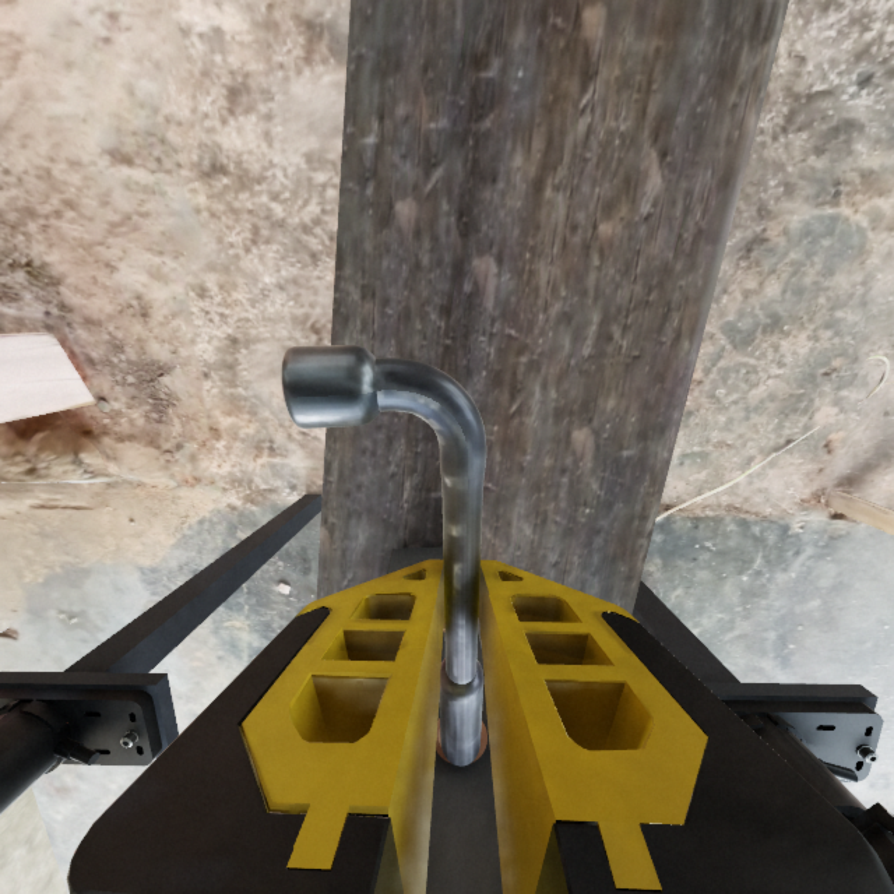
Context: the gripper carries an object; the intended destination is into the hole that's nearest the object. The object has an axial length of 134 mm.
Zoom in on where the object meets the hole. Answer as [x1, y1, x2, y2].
[370, 600, 620, 850]
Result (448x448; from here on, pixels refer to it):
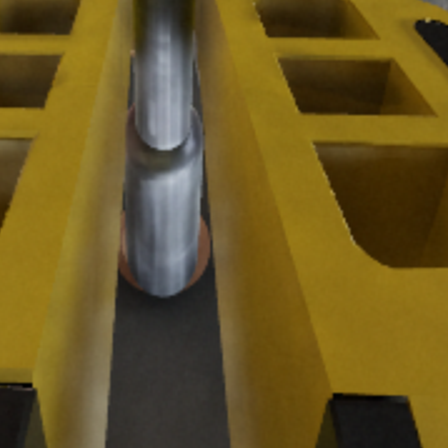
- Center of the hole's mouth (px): (161, 240)
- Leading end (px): (162, 253)
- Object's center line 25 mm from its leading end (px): (160, 174)
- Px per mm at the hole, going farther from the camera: 5.2
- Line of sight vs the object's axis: 24.6 degrees
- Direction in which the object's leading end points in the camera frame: [0.03, 0.92, 0.39]
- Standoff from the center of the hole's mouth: 2.2 mm
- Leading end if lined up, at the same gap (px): (161, 231)
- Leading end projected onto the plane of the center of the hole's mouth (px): (162, 262)

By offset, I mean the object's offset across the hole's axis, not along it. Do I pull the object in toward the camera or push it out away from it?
Push it out away from the camera, 4.1 mm.

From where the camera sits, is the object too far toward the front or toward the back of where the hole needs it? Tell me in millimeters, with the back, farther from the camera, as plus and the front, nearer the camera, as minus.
-4.1 mm

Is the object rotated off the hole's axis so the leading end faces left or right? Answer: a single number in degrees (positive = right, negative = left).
+0.7

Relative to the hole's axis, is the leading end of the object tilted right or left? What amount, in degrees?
0.7 degrees right

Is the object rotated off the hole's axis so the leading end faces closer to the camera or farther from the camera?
Farther

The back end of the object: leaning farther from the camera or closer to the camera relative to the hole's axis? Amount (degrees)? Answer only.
12.7 degrees closer

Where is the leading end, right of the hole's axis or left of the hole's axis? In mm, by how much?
0.2 mm right
